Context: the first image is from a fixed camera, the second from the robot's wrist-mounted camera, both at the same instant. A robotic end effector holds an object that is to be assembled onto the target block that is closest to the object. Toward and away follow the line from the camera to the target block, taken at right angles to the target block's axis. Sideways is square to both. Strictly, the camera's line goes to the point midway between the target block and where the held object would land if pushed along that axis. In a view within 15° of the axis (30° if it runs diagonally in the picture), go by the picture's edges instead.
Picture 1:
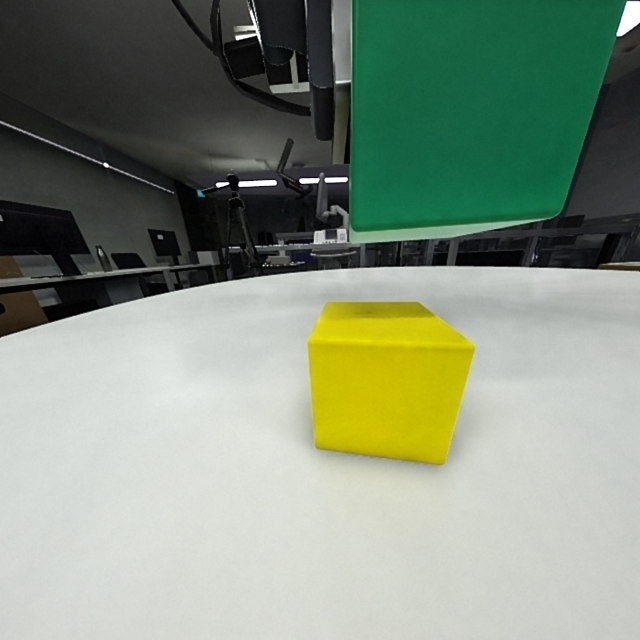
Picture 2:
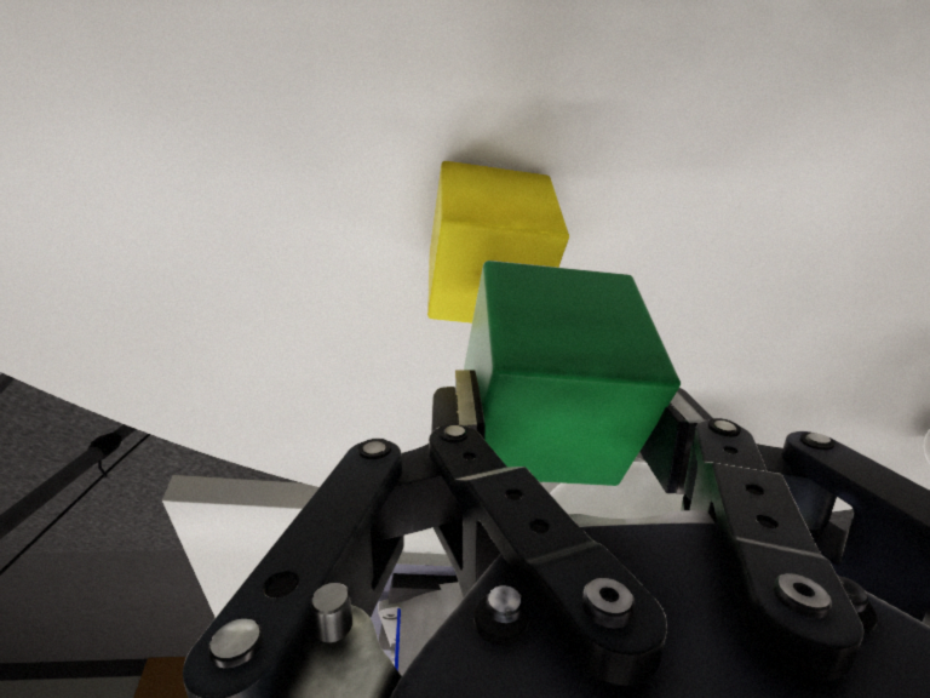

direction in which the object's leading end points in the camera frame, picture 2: [-0.03, -0.69, 0.73]
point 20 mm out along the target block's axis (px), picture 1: (379, 265)
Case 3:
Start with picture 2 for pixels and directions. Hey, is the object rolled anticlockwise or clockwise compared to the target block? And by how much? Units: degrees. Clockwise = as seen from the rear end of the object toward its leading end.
anticlockwise, 1°
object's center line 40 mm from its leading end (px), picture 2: (560, 410)
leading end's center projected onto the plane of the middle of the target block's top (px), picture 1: (407, 311)
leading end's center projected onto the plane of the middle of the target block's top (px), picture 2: (531, 272)
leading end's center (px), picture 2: (541, 323)
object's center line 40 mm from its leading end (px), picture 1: (430, 96)
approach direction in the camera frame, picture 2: [-0.03, -0.70, 0.71]
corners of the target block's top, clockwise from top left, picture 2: (441, 219), (571, 235), (537, 331), (426, 320)
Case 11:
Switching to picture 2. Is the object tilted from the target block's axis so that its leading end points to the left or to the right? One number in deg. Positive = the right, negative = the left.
0
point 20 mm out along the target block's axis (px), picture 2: (498, 313)
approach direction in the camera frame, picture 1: [0.04, 0.94, 0.33]
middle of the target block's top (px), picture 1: (376, 315)
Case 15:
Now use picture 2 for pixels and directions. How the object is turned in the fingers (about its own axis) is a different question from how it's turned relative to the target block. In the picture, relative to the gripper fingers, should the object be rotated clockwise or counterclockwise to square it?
It should be rotated counterclockwise.
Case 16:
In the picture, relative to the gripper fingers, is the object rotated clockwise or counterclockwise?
It's rotated clockwise.
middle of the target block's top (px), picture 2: (494, 280)
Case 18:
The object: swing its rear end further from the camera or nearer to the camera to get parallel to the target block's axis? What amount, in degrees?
further, 1°
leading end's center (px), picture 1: (416, 235)
